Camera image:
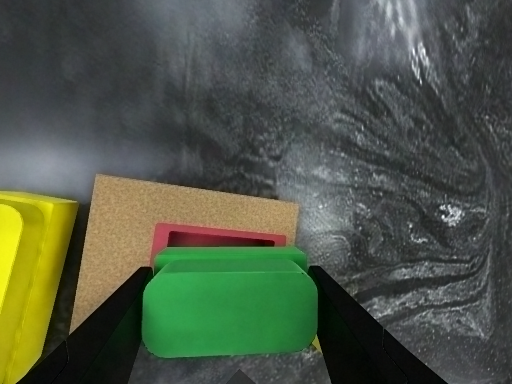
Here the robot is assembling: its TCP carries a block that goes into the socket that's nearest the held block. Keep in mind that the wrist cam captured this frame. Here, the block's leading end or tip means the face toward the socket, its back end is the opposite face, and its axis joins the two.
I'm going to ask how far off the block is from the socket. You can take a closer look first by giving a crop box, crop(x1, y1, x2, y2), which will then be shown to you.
crop(90, 124, 350, 384)
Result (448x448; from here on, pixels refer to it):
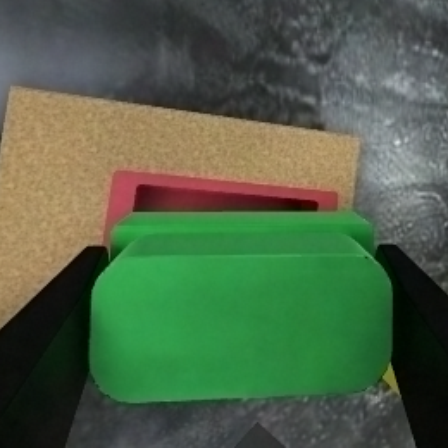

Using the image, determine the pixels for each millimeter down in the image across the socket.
2.9

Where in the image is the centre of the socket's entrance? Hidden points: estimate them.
[226, 240]

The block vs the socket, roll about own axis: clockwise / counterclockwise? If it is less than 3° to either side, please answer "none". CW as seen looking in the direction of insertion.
Counterclockwise

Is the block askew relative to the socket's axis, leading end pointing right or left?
Right

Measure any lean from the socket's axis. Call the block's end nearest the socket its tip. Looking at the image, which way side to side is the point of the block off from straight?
Right

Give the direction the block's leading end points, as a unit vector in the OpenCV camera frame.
[-0.10, 0.03, 0.99]

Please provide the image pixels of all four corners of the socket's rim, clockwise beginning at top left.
[136, 183], [318, 200], [307, 290], [121, 285]

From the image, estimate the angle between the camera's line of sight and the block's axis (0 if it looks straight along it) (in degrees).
17°

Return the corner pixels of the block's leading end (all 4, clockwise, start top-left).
[129, 211], [356, 211], [355, 322], [126, 328]

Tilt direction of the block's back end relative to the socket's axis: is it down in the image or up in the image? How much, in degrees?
Up, 1°

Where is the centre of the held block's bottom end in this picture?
[244, 268]

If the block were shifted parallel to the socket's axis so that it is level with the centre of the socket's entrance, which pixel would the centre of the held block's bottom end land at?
[224, 240]

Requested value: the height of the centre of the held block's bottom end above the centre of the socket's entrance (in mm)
32.1 mm

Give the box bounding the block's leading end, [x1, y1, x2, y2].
[126, 211, 356, 328]

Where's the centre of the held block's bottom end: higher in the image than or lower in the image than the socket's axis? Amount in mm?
Higher, 0.2 mm

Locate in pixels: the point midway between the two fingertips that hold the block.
[241, 260]

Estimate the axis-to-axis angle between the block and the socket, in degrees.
12°
